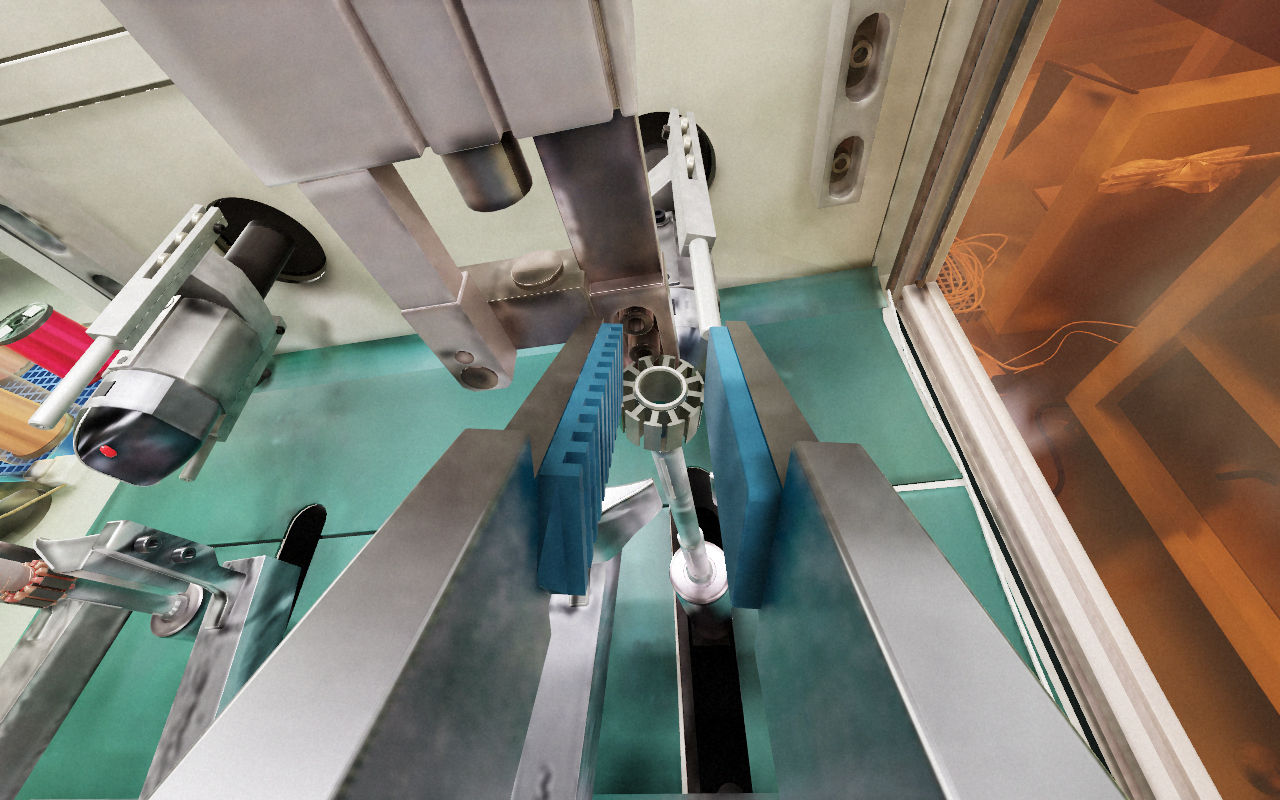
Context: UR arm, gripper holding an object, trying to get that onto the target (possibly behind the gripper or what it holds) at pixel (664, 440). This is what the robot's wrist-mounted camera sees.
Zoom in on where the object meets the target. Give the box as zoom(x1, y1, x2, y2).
zoom(630, 390, 740, 500)
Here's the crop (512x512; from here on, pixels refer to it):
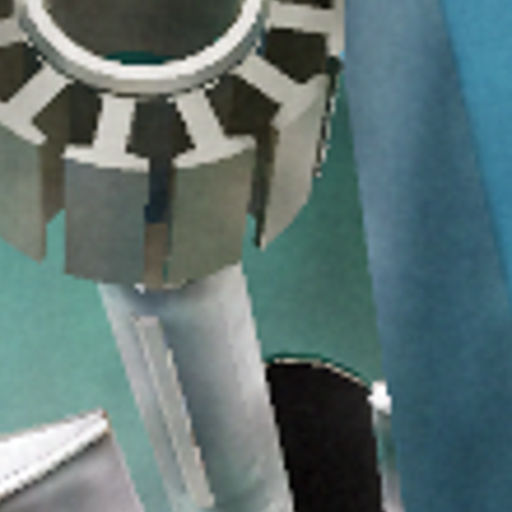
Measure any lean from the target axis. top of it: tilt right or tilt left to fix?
left
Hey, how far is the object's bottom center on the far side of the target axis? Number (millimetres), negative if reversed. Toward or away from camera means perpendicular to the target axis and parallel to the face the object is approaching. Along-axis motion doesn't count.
-0.4
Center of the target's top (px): (159, 236)
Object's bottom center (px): (134, 128)
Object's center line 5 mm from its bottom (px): (137, 67)
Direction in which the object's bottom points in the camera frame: [0.00, 0.57, 0.82]
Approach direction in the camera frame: [0.17, 0.55, 0.82]
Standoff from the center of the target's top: 10.8 mm
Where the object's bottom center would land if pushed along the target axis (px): (164, 240)
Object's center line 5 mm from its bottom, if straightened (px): (118, 69)
